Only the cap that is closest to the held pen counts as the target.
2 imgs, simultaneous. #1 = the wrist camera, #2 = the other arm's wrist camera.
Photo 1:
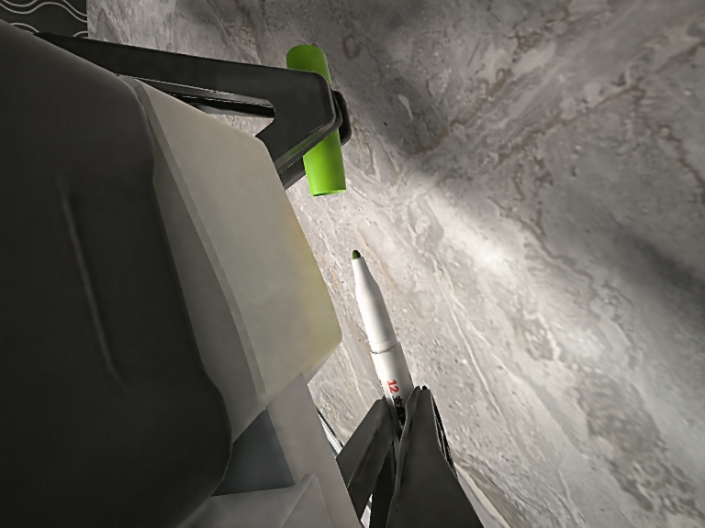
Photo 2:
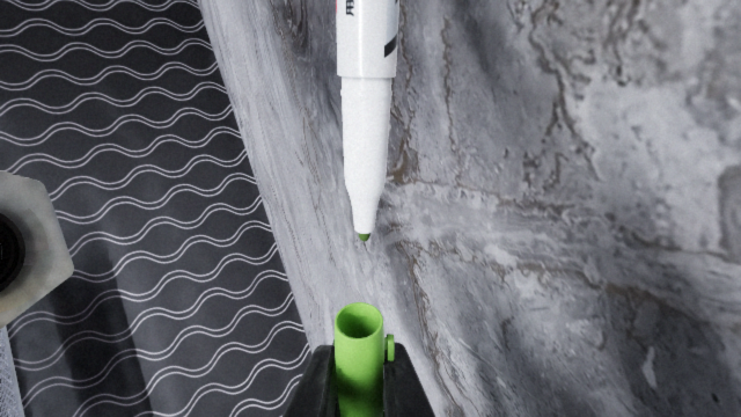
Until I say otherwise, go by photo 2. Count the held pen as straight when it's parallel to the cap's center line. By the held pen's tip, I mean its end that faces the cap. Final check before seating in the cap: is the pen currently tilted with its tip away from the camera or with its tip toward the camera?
It is tilted with its tip 8° toward the camera.
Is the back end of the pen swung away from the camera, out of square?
Yes
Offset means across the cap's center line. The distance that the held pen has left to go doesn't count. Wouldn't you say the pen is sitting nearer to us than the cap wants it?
No
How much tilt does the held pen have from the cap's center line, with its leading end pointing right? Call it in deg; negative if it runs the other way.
-2
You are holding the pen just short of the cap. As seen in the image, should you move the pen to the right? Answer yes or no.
No
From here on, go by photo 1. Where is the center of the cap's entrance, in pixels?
(328, 193)
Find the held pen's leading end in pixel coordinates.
(354, 249)
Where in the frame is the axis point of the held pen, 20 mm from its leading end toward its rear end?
(373, 310)
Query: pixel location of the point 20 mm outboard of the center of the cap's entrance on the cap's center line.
(340, 257)
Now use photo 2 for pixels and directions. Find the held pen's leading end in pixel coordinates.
(364, 241)
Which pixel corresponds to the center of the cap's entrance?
(358, 320)
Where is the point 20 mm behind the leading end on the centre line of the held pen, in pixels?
(365, 146)
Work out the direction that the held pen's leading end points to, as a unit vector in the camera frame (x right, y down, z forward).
[-0.02, 0.91, 0.41]
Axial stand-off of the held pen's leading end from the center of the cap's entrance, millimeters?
18 mm
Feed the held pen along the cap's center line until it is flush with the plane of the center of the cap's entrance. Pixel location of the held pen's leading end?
(365, 304)
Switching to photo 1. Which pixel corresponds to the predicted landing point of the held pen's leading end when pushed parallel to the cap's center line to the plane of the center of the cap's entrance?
(344, 190)
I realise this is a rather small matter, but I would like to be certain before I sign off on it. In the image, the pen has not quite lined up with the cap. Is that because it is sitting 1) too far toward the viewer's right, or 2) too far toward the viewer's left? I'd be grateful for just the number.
1
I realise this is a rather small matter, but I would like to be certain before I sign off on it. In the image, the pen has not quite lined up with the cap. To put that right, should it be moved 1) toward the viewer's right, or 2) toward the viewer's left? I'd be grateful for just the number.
2
